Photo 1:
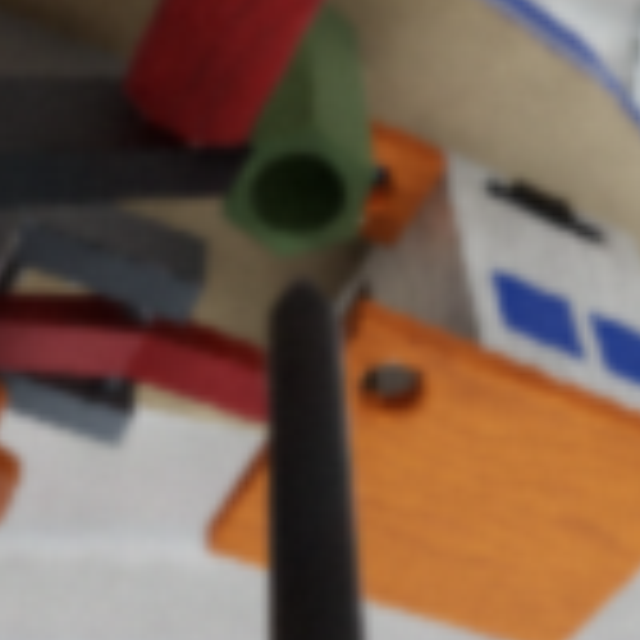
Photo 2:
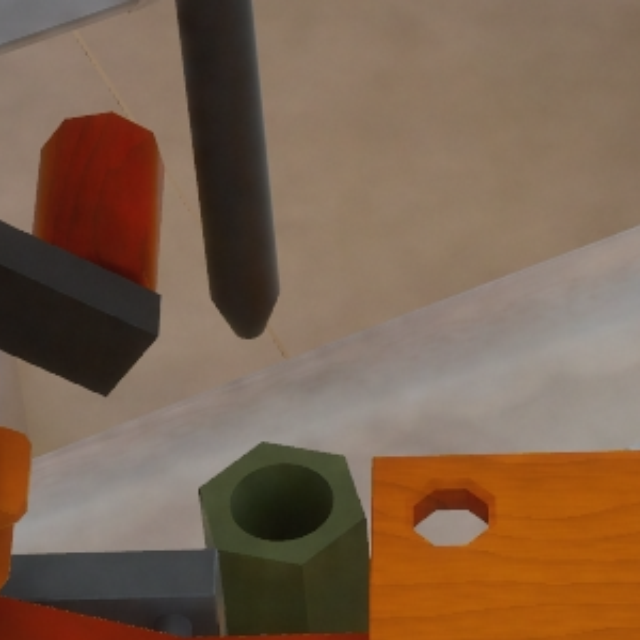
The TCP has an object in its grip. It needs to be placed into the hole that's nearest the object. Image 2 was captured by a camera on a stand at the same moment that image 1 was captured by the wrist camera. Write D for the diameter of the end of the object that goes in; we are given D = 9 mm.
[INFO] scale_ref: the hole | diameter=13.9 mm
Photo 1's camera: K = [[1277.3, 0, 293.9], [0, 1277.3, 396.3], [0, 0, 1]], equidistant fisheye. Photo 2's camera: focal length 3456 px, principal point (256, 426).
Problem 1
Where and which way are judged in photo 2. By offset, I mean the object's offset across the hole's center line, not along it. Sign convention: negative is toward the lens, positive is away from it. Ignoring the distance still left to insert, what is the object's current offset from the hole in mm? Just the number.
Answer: 4.3
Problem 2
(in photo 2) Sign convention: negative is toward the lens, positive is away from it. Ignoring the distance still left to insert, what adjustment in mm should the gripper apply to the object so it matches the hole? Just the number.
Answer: -4.3
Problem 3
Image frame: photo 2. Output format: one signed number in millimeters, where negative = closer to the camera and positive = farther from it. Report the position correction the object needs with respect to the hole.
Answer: -4.3
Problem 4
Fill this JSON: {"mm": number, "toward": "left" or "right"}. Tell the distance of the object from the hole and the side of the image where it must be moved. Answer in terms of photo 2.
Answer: {"mm": 1.8, "toward": "right"}
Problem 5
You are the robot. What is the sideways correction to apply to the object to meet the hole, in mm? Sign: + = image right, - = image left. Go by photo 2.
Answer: +1.8 mm
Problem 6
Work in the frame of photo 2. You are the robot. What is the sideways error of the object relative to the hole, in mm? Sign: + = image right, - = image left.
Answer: -1.8 mm
